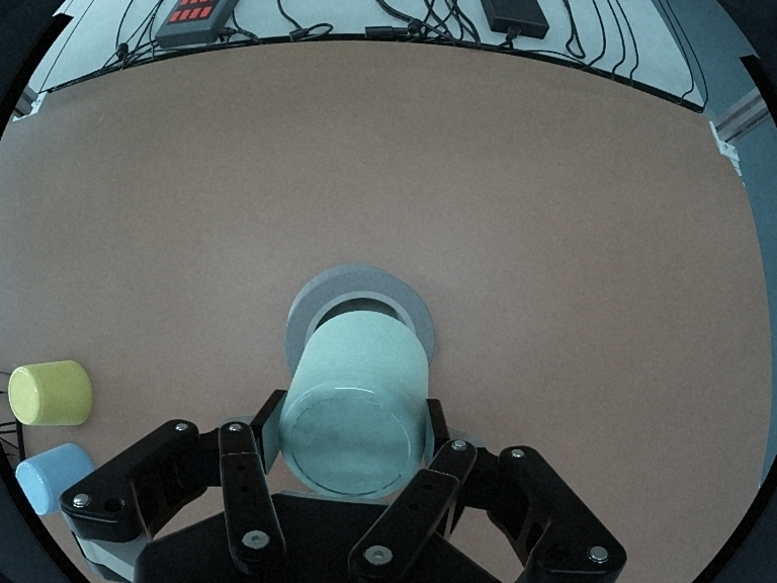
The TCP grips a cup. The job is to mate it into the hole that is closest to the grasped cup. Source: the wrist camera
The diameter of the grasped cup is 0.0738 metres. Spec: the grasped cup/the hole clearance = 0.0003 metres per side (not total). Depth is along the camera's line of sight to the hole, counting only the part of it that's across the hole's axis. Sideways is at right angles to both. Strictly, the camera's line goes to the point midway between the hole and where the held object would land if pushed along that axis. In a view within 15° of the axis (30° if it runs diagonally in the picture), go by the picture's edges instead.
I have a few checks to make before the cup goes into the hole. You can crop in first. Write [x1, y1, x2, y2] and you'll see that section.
[200, 170, 500, 470]
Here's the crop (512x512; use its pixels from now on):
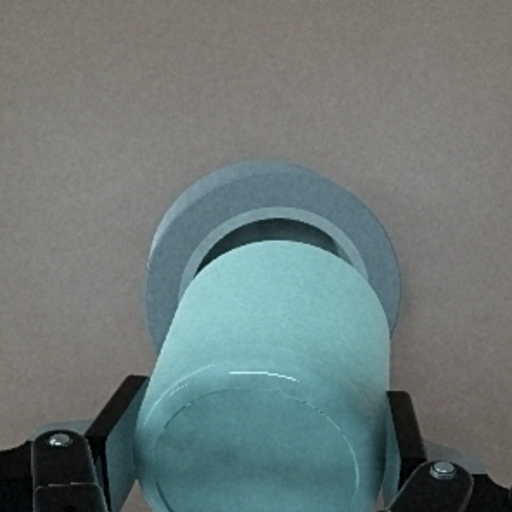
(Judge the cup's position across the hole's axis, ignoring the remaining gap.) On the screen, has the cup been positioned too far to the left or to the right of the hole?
It has been positioned too far to the left.
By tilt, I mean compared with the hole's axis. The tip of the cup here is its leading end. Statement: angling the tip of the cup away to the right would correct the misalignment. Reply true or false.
false
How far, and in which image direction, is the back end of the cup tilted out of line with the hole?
11.7° to the left
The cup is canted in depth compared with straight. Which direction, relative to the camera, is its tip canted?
Away from the camera
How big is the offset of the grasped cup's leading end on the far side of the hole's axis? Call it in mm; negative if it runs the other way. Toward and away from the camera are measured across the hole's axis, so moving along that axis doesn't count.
-7.6
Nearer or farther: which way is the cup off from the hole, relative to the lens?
Nearer
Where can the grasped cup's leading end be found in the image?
(280, 346)
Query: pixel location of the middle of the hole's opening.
(275, 302)
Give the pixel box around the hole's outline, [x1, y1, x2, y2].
[189, 218, 359, 379]
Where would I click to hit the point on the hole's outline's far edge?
(305, 373)
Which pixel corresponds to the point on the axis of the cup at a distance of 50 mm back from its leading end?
(266, 416)
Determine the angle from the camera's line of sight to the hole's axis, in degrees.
20.5 degrees
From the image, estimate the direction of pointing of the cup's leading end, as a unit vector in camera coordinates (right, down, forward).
[0.01, -0.17, 0.99]
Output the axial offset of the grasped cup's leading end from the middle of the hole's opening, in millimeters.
61.6 mm
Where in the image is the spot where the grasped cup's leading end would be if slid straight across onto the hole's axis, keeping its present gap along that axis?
(301, 359)
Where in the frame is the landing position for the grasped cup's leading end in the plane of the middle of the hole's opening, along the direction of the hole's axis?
(258, 291)
